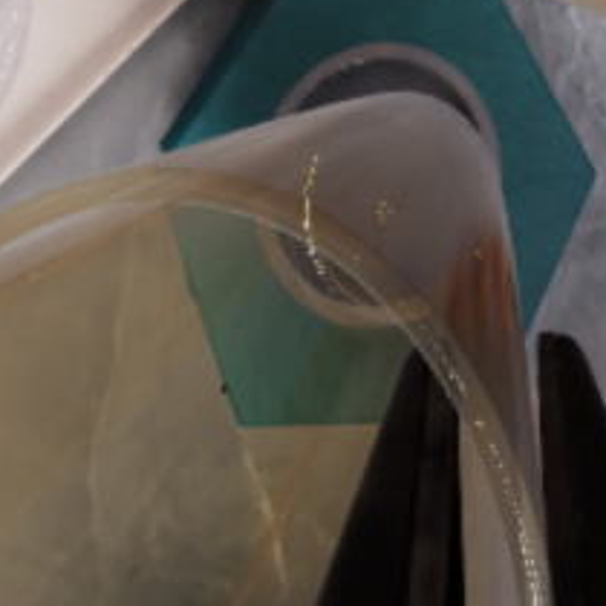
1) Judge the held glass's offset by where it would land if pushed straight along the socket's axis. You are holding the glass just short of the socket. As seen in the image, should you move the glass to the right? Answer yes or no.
No
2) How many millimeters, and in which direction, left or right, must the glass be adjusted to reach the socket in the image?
7.4 mm, left
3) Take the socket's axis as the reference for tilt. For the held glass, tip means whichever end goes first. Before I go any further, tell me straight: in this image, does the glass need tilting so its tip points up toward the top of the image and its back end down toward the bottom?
No
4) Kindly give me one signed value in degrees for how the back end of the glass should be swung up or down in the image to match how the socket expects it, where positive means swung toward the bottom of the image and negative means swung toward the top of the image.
-6°
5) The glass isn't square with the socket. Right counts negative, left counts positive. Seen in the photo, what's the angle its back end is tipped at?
9°
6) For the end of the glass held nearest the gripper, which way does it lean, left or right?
left
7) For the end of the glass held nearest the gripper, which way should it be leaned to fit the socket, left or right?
right
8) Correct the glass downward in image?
No
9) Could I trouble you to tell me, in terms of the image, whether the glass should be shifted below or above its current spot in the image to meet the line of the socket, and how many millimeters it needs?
Above, 5.4 mm
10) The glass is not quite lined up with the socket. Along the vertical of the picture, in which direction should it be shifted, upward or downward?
Upward
